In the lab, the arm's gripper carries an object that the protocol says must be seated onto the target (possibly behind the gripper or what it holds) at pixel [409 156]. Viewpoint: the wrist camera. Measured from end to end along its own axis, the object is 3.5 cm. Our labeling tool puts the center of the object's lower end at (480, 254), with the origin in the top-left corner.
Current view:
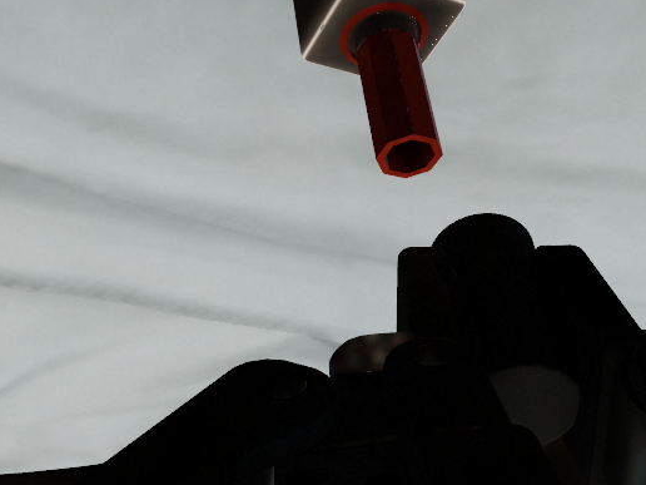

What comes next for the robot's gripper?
Swing the object's rear end 18° farther from the camera, pivoting on its leading end. Shift the object 8.2 mm left and 11.6 mm farther from the camera. Then slide it straight on.
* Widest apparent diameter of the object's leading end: 106 px
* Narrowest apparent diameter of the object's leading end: 81 px
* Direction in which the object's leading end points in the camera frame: [0.01, -0.62, 0.79]
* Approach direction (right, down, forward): [-0.08, -0.82, 0.56]
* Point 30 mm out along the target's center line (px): (437, 289)
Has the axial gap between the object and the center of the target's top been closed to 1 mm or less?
No
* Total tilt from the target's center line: 18°
